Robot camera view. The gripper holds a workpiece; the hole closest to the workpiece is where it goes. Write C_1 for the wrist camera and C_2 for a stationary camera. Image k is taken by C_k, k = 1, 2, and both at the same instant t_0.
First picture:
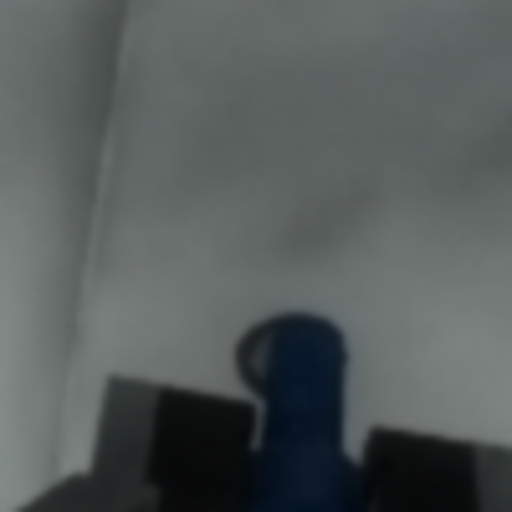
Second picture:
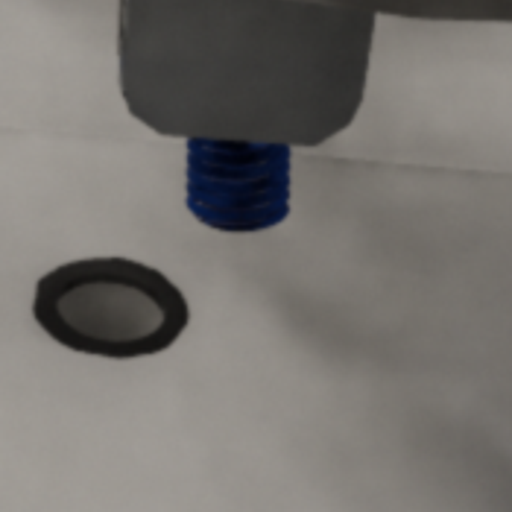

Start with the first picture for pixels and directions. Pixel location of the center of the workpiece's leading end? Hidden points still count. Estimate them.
[308, 345]

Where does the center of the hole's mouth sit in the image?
[291, 359]

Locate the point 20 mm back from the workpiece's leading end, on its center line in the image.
[300, 481]

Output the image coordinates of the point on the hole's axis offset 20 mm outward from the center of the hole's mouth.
[313, 471]

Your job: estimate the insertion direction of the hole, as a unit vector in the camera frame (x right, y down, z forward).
[-0.10, -0.62, 0.78]

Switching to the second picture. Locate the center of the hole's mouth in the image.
[111, 307]

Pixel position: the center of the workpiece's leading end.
[237, 208]

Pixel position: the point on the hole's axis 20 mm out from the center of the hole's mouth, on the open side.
[138, 106]

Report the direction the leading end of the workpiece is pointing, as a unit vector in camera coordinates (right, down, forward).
[0.01, 0.87, 0.50]

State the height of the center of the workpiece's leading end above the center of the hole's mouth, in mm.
10 mm

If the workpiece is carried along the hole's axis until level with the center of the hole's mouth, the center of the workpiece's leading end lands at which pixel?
[221, 307]

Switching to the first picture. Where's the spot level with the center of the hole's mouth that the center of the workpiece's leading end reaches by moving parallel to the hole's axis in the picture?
[296, 292]

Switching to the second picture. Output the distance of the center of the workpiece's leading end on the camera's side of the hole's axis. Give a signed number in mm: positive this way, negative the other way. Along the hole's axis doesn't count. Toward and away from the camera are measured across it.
-2

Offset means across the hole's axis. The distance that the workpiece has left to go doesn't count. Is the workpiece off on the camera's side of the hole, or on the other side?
the other side

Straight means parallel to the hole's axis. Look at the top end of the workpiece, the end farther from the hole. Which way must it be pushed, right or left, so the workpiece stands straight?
Right

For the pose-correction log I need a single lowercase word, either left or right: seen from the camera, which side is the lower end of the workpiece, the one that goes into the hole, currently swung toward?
right

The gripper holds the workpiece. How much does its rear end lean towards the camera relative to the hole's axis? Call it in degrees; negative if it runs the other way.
-7.2

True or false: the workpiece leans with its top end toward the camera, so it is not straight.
False

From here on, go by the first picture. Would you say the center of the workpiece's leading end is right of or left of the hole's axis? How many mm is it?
Right, 2 mm

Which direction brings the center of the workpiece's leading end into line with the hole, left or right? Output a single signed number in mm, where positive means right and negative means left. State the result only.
-2

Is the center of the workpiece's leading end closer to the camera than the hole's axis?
Yes
